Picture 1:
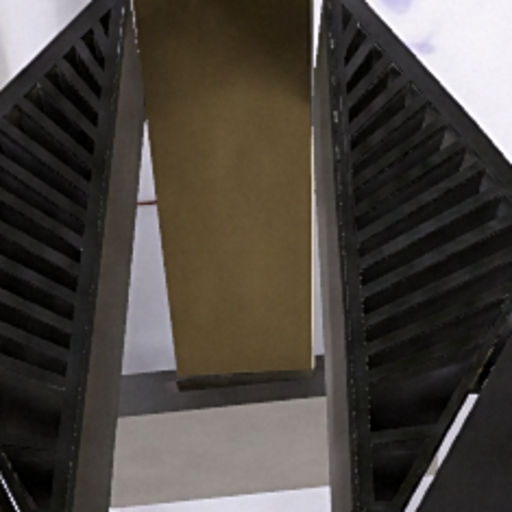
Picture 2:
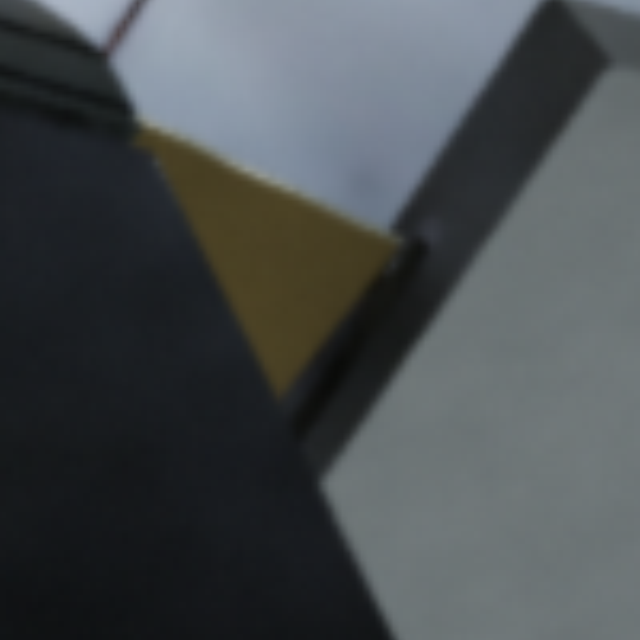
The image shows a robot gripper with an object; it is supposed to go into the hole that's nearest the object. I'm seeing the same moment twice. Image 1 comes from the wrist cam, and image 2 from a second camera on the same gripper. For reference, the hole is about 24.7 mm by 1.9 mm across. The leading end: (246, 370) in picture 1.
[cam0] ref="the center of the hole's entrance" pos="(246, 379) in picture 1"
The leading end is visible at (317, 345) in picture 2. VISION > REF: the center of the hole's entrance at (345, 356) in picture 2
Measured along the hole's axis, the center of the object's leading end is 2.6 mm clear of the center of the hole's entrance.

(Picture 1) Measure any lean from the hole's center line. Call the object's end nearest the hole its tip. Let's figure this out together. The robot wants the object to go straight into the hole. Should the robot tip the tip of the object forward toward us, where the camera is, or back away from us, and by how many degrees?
Back away from us, 12.8 degrees.
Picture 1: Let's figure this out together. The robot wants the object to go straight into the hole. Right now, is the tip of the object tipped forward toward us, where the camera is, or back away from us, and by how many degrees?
Forward toward us, 12.8 degrees.
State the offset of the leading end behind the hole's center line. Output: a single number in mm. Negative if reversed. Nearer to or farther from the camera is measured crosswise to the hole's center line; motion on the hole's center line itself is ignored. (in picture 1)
0.3
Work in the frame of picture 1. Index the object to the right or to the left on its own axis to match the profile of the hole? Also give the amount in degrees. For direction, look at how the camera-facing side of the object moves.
0.3° right
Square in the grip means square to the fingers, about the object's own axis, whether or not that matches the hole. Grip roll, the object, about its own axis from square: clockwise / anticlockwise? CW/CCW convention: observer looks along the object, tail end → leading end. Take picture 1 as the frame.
anticlockwise
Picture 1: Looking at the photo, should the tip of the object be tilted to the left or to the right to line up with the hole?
To the right.
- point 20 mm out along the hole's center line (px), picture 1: (233, 326)
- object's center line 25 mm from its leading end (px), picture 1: (240, 269)
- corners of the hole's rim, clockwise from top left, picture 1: (176, 381), (316, 366), (317, 377), (176, 391)
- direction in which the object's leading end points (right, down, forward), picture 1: [0.01, 0.80, 0.60]
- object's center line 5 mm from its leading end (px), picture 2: (261, 318)
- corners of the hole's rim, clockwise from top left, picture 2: (417, 230), (430, 249), (276, 477), (266, 457)
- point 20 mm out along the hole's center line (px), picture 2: (127, 312)
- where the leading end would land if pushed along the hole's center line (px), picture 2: (345, 350)
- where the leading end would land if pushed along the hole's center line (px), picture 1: (247, 377)
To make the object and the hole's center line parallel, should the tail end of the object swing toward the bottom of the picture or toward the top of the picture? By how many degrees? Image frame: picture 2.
12.3° down
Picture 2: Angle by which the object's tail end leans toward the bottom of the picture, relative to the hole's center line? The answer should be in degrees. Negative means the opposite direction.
-12.3
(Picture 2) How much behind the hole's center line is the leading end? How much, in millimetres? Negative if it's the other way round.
0.1
